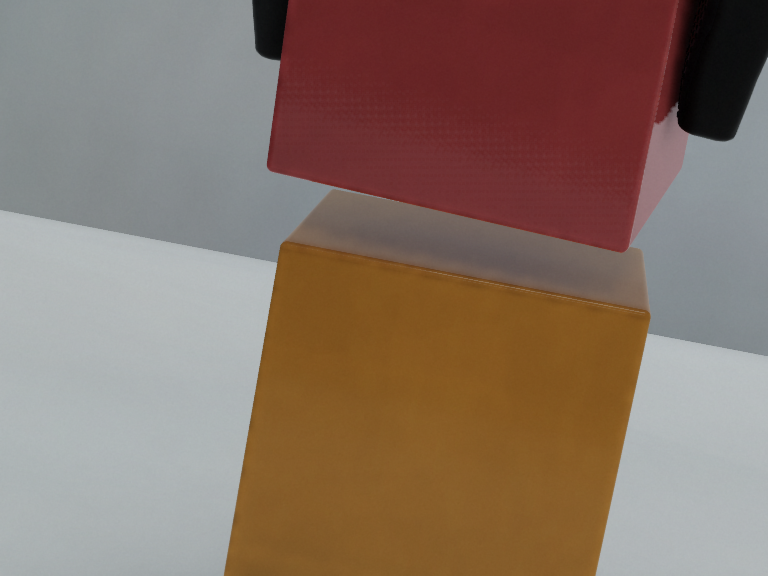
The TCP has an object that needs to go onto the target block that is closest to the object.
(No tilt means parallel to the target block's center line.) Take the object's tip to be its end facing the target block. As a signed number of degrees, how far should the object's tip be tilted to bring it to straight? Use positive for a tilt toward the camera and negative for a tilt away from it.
+7°
